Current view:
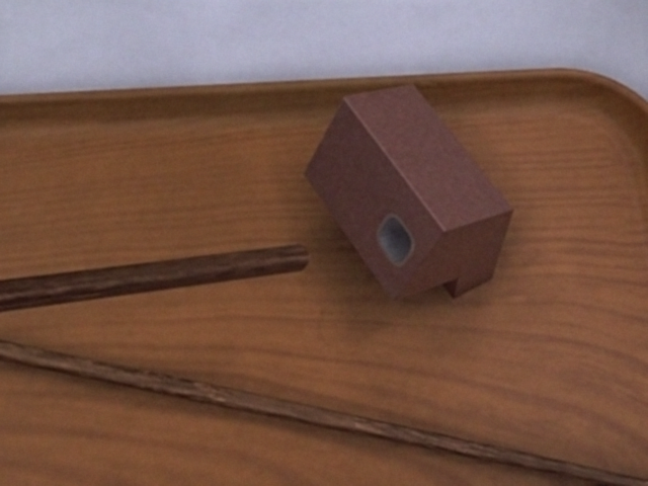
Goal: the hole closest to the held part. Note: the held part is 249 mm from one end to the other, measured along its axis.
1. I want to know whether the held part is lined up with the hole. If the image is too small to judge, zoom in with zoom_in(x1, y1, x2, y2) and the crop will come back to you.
zoom_in(200, 100, 490, 390)
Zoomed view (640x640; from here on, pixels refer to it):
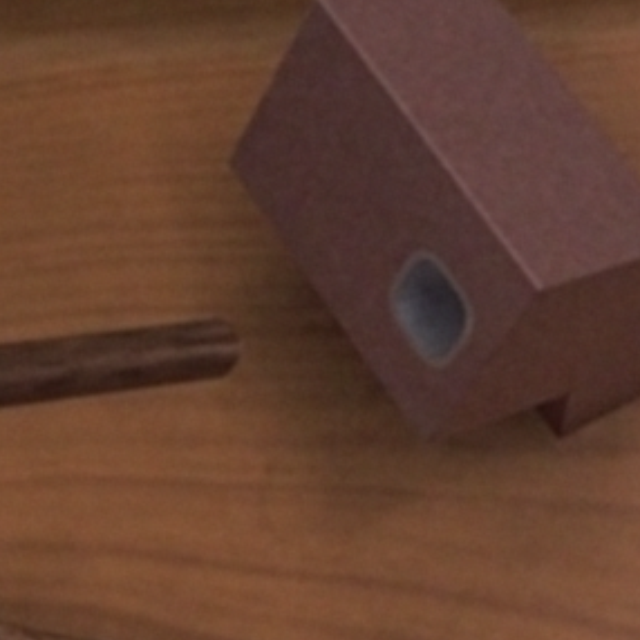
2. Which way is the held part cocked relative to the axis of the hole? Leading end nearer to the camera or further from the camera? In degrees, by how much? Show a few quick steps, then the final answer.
Leading end at (226, 347)
20 mm back along its center line: (71, 367)
If it were straight, that would be at (80, 391)
The difference has a component of 2.4 px further from the camera
At about 4.81 px/mm, that's 2.4 / 4.81 = 0.5 mm
Its rear end leans asin(0.5 / 20) = 1° that way, so its leading end points nearer to the camera
Answer: nearer, 1 degree
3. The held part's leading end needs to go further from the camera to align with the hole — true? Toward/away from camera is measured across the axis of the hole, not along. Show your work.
Leading end at (226, 347), hole at (430, 309)
Gap along the axis ≈ 35.1 mm
Pushed straight in, it lands at (450, 279)
Its miss has a component of 27.9 px nearer to the camera
Scale that way ≈ 5.34 px/mm
Offset = 27.9 / 5.34 = 5.2 mm
Answer: yes
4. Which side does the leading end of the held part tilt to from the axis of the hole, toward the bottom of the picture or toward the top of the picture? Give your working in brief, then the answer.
Leading end at (226, 347)
20 mm back along its center line: (71, 367)
If it were straight, that would be at (80, 391)
The difference has a component of 26.0 px toward the top of the picture
At about 9.35 px/mm, that's 26.0 / 9.35 = 2.8 mm
Its rear end leans asin(2.8 / 20) = 8° that way, so its leading end points toward the bottom of the picture
Answer: down
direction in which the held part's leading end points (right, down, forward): [0.82, -0.10, 0.57]
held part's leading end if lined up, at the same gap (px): (208, 378)
